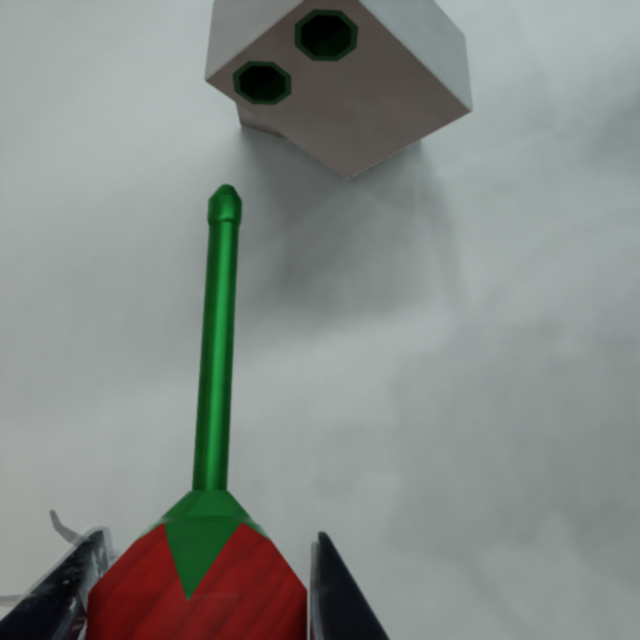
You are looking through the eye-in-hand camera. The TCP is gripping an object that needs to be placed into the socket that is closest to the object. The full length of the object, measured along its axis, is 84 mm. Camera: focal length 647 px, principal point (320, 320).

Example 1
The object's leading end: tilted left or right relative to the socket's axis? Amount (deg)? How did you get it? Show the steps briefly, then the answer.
Leading end at (226, 187)
50 mm back along its center line: (211, 459)
If it were straight, that would be at (201, 455)
The difference has a component of 9.7 px right
At about 6.52 px/mm, that's 9.7 / 6.52 = 1.5 mm
Its tail end leans asin(1.5 / 50) = 2° that way, so its leading end points left
So: Left, 2°

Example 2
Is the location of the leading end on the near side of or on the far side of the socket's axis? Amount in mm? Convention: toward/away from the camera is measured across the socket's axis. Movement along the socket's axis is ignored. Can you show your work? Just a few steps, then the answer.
Leading end at (226, 187), socket at (262, 83)
Gap along the axis ≈ 26.6 mm
Pushed straight in, it lands at (236, 79)
Its miss has a component of 1.5 px to the near side
Scale that way ≈ 3.65 px/mm
Offset = 1.5 / 3.65 = 0.4 mm
So: Near side, 0.4 mm

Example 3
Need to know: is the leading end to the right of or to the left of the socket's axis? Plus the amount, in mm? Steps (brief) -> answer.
Leading end at (226, 187), socket at (262, 83)
Gap along the axis ≈ 26.6 mm
Pushed straight in, it lands at (236, 79)
Its miss has a component of 26.3 px left
Scale that way ≈ 4.97 px/mm
Offset = 26.3 / 4.97 = 5.3 mm
So: Left, 5.3 mm

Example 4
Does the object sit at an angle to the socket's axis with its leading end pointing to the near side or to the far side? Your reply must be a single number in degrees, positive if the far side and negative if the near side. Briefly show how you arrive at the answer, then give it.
If it were straight, the object would be seen about 54° from end-on
It's seen about 57° from end-on
Its tail end leans 57 - 54 = 3° to the far side, so its leading end points to the near side
So: -3

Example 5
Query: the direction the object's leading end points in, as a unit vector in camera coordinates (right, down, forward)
[-0.01, -0.93, 0.36]
